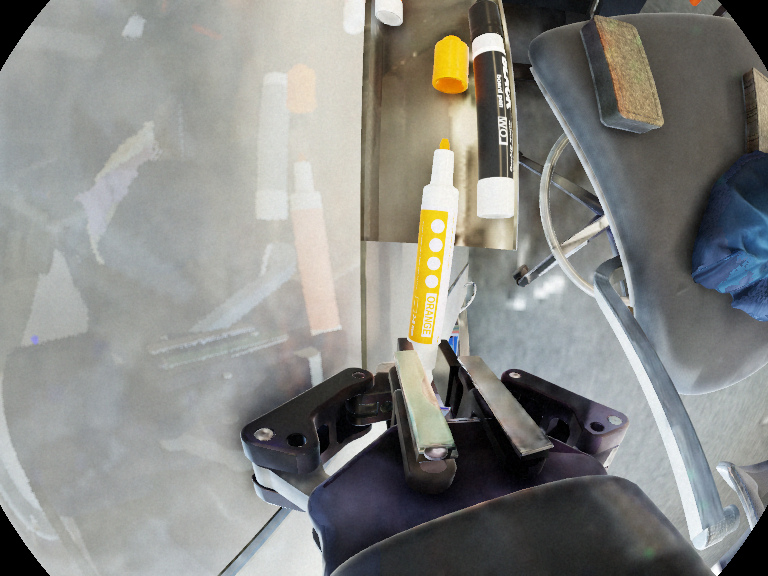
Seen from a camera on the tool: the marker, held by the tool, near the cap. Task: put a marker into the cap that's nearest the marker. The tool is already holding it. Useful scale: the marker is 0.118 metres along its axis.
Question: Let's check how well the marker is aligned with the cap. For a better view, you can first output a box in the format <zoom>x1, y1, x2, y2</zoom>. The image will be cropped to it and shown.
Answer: <zoom>370, 40, 530, 200</zoom>
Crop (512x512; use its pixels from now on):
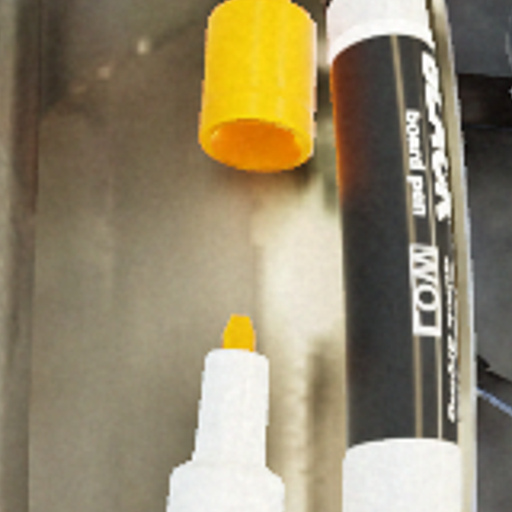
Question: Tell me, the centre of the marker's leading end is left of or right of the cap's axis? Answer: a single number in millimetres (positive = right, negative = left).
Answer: -0.7
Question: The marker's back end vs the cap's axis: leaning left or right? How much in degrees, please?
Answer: Right, 0.3°
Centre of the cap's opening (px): (256, 145)
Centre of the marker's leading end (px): (240, 316)
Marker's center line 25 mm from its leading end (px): (228, 477)
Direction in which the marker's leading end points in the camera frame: [0.08, -0.97, -0.23]
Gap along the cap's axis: 30.7 mm
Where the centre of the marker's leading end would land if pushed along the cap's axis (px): (251, 145)
